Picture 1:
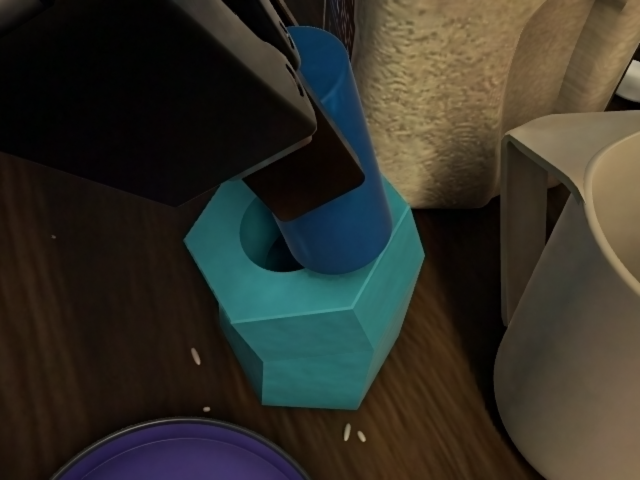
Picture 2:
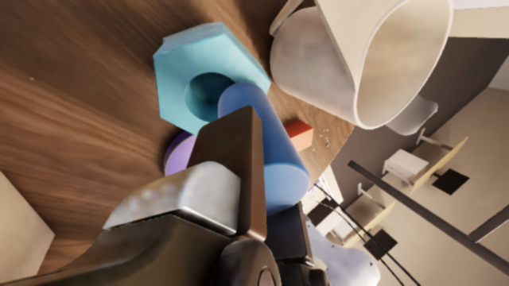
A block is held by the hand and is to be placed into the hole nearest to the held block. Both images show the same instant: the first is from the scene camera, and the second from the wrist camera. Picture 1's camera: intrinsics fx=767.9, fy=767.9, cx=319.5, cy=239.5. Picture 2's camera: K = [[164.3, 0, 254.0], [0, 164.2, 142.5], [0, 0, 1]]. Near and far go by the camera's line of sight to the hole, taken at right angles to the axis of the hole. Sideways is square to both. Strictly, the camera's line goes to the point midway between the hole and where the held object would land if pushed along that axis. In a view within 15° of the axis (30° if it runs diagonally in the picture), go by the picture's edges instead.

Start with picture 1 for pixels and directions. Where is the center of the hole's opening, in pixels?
[292, 223]

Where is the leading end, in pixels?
[340, 230]

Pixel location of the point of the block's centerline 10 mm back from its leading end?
[332, 209]

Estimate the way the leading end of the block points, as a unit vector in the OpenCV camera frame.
[0.24, 0.57, 0.79]

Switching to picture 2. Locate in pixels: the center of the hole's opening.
[214, 100]

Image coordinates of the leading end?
[243, 106]

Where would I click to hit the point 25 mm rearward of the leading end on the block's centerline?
[250, 131]

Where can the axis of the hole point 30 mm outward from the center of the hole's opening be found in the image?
[213, 134]

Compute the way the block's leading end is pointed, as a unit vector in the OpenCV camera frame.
[-0.18, -0.64, 0.75]

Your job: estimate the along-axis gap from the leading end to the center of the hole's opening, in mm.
3.6

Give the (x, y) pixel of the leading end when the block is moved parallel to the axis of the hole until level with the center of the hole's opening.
[242, 103]

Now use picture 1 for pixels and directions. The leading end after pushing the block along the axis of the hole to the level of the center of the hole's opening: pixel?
[343, 237]

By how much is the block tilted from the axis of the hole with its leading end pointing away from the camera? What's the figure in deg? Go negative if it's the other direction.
-3

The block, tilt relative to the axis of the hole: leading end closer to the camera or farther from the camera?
closer

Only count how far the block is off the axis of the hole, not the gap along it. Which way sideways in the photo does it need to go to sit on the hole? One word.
left

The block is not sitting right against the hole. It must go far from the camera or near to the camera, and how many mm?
Far from the camera, by 12.6 mm.

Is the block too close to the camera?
Yes.

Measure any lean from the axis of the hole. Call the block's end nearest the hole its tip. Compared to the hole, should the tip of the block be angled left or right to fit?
Right.

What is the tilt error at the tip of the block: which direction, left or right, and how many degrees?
Left, 3°
